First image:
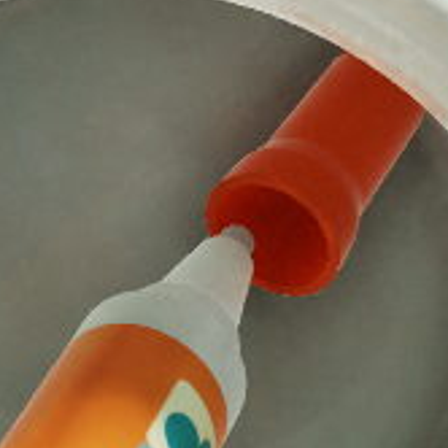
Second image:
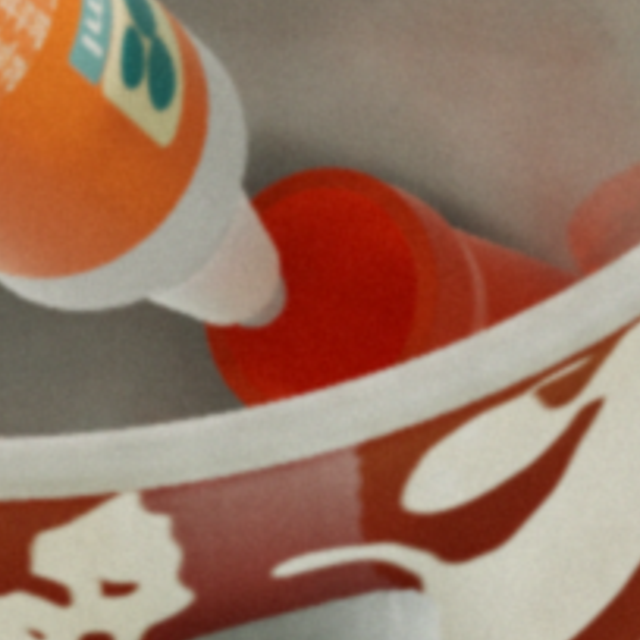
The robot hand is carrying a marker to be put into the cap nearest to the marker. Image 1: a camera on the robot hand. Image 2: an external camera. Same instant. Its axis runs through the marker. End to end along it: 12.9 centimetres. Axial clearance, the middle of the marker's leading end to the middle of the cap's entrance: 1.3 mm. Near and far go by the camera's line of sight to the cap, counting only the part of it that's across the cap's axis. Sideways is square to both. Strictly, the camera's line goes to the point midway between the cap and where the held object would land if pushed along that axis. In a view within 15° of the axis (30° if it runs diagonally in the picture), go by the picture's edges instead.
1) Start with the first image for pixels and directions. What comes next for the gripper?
Tilt the marker's rear end 3.5° left and 12.4° away from the camera, pivoting on its leading end. Shift the marker 3 mm right. Then slide it straight in.
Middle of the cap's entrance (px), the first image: (271, 236)
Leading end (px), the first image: (239, 237)
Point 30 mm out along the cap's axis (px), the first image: (131, 428)
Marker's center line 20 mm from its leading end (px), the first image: (177, 341)
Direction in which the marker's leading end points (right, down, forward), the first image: [0.32, -0.38, 0.87]
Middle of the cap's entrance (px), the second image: (318, 298)
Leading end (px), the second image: (261, 301)
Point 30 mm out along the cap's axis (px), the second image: (39, 220)
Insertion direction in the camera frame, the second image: [0.57, 0.14, 0.81]
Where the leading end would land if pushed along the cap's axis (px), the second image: (272, 304)
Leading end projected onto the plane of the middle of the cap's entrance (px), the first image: (245, 230)
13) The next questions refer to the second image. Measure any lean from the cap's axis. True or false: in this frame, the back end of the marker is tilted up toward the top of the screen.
True
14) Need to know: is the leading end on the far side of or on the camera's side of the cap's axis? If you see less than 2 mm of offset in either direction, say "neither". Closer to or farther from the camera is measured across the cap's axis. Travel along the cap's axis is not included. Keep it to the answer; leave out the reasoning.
Far side
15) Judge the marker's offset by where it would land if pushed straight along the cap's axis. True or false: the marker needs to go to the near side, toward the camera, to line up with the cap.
True
